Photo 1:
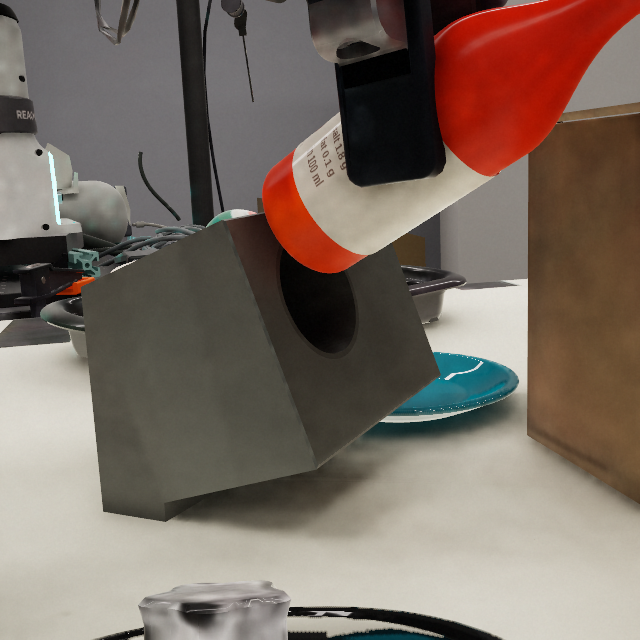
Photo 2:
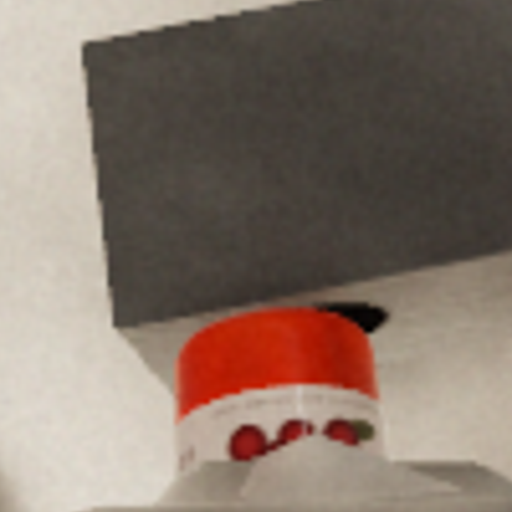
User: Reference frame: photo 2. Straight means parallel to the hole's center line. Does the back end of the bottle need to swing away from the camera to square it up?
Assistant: Yes

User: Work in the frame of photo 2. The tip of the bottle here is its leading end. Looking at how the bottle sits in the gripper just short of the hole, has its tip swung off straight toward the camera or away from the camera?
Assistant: Its tip has swung 10° away from the camera.

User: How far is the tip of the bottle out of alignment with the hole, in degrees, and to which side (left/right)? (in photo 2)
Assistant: 4 degrees, right

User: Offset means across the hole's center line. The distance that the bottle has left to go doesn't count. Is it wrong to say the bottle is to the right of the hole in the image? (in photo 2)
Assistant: Yes

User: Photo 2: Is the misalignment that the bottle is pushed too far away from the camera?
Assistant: No

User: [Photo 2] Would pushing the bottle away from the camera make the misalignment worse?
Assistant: No

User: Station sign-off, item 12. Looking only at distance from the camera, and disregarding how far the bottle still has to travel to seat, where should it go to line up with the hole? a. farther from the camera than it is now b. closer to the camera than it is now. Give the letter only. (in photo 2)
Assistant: a
